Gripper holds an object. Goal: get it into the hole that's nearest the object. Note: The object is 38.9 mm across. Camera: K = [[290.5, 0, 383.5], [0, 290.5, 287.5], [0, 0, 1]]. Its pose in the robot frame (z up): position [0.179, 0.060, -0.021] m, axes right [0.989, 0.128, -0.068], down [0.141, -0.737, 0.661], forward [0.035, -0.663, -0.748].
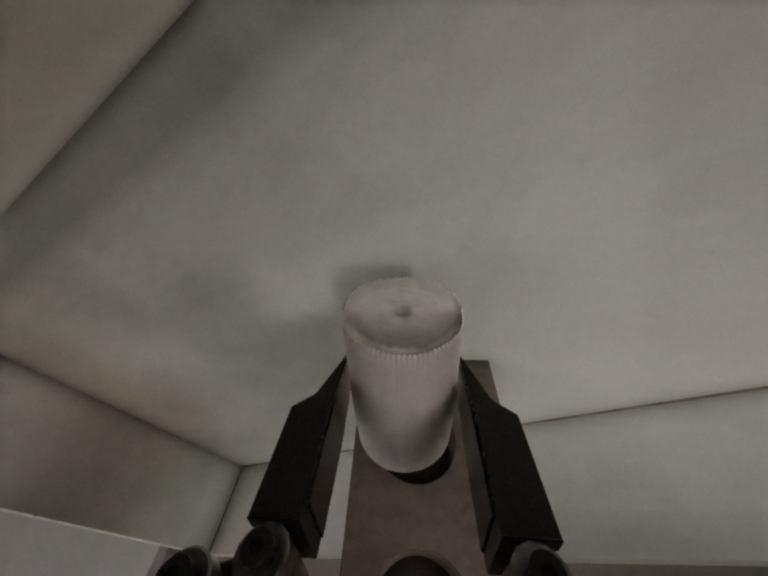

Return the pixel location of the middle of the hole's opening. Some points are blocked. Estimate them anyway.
(415, 437)
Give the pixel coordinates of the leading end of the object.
(403, 425)
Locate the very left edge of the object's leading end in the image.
(359, 421)
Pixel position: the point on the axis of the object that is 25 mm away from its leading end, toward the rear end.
(402, 388)
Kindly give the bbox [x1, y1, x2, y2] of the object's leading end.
[359, 387, 448, 474]
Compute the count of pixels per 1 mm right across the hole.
2.1
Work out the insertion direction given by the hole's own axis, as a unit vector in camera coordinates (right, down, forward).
[0.04, 0.75, 0.66]
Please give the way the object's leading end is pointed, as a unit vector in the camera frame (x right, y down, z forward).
[0.05, 0.82, 0.57]
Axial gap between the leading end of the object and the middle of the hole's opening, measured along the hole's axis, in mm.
26 mm
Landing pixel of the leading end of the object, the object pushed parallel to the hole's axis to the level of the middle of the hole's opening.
(403, 449)
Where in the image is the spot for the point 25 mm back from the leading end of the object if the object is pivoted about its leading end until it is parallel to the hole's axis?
(404, 395)
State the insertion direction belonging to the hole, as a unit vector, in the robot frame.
[0.17, -0.99, 0.00]
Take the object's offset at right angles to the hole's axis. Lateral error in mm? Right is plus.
-6 mm
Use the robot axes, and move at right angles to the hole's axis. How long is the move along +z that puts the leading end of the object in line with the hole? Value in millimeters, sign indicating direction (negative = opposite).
-6
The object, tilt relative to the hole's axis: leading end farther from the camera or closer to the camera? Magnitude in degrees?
6° closer
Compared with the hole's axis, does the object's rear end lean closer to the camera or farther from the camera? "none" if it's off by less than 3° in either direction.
Farther
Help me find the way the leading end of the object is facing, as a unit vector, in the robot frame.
[0.18, -0.98, 0.11]
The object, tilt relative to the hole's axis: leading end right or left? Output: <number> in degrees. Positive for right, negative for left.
+1
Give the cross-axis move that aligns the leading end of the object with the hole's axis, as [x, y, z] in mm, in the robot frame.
[5.7, 1.0, -5.7]
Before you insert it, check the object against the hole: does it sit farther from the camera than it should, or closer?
Closer
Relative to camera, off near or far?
Near
